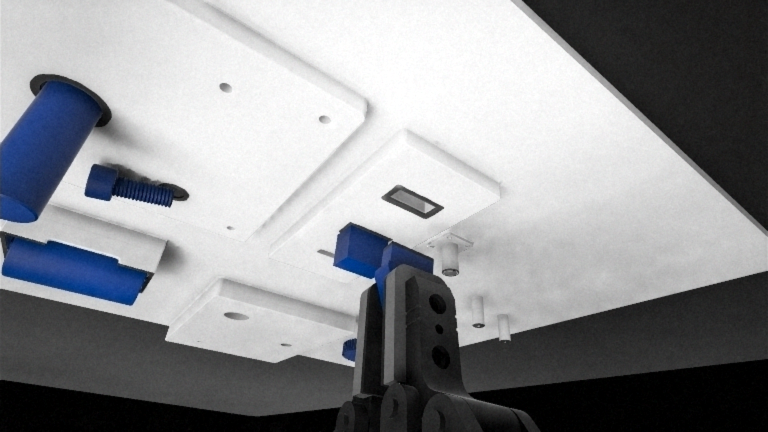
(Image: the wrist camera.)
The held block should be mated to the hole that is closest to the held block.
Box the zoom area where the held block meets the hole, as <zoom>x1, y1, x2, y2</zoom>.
<zoom>350, 170, 470, 290</zoom>
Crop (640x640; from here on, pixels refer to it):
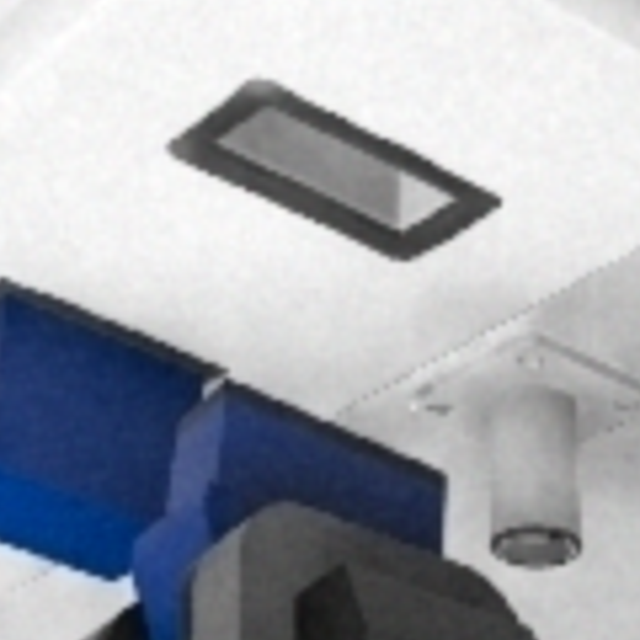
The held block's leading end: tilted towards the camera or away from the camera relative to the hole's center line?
Away
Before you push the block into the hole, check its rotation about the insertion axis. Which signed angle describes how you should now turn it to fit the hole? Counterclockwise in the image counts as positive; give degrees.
-7°
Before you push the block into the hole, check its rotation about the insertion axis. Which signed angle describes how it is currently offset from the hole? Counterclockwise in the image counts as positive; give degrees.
+7°
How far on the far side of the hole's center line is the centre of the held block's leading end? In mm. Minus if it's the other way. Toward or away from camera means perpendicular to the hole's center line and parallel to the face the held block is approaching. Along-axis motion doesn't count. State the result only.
0
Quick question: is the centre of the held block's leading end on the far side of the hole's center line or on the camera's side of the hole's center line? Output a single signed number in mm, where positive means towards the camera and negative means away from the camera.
0
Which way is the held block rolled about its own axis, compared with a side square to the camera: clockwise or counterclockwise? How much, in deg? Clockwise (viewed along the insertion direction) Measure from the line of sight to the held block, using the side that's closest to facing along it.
Clockwise, 30 degrees
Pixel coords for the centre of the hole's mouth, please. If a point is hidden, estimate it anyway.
(337, 176)
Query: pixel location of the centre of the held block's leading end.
(313, 447)
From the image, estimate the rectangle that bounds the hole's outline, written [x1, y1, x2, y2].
[204, 103, 466, 242]
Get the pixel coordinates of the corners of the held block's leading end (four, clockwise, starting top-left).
(177, 422), (227, 377), (447, 473), (393, 513)
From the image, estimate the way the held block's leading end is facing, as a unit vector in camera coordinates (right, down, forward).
[0.11, -0.77, 0.63]
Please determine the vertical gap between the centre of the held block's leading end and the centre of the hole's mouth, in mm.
23 mm
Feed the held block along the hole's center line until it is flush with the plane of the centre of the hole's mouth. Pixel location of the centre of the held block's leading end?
(322, 175)
